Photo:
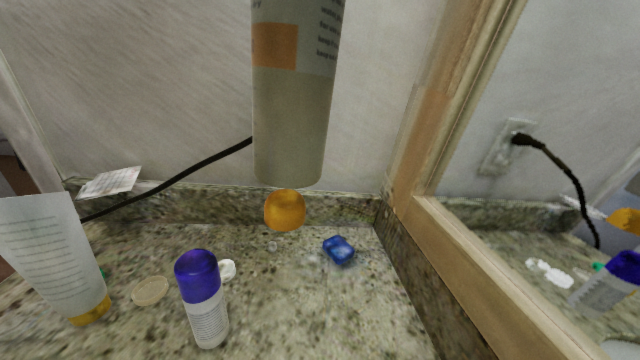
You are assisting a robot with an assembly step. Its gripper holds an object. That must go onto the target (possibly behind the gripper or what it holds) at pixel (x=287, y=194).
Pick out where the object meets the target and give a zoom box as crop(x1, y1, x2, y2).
crop(190, 70, 370, 250)
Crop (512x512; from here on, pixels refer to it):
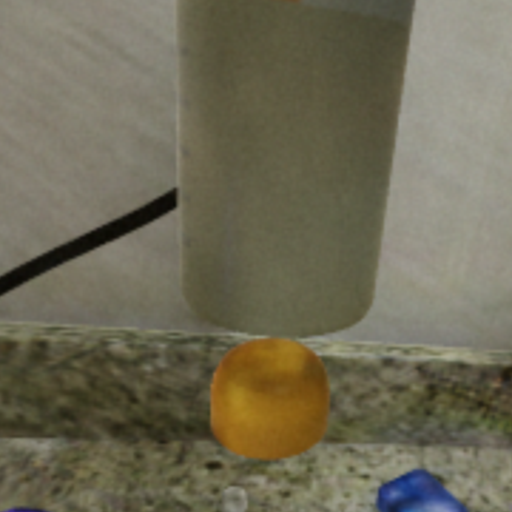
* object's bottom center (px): [279, 298]
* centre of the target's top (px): [277, 354]
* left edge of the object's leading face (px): [184, 292]
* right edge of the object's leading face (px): [369, 304]
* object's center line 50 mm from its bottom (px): [290, 109]
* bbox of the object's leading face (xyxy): [183, 265, 369, 342]
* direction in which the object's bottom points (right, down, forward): [-0.12, 0.90, 0.42]
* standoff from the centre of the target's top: 19 mm
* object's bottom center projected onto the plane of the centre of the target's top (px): [275, 354]
